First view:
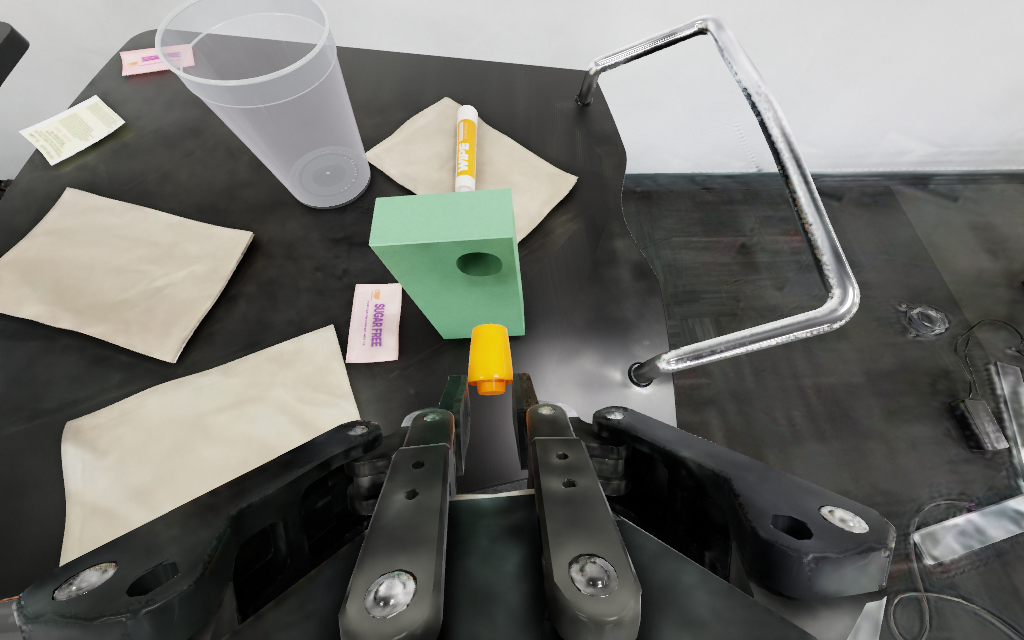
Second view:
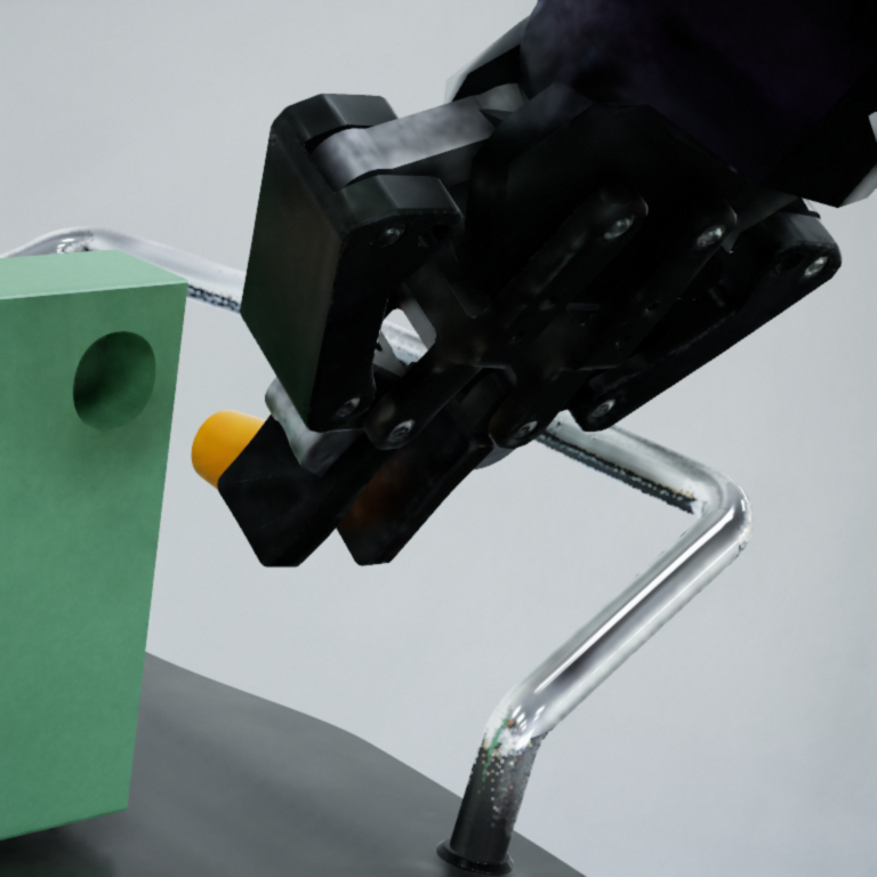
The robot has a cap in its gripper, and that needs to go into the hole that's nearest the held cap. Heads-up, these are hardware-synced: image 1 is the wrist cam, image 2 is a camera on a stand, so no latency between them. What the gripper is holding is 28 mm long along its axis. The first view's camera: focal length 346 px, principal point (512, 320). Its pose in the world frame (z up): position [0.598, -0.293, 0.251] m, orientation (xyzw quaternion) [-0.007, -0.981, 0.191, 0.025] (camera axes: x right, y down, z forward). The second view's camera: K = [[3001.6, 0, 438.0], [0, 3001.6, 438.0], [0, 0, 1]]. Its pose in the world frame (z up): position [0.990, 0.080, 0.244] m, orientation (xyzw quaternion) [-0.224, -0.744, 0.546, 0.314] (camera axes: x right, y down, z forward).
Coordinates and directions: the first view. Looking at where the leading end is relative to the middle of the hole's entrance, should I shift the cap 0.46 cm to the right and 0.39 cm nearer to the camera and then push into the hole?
Not yet. That move goes the wrong way. Move the cap 0.46 cm to the left and 0.39 cm nearer to the camera. Then guide it straight in.
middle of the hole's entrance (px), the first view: (479, 265)
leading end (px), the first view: (489, 329)
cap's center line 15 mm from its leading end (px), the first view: (490, 363)
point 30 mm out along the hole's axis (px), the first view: (478, 327)
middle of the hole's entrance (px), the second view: (114, 380)
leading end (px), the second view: (219, 444)
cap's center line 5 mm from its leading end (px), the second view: (235, 452)
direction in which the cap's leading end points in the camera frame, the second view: [-0.69, -0.32, 0.65]
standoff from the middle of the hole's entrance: 2.95 cm
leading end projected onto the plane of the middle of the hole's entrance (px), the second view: (128, 400)
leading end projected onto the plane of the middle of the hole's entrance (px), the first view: (489, 269)
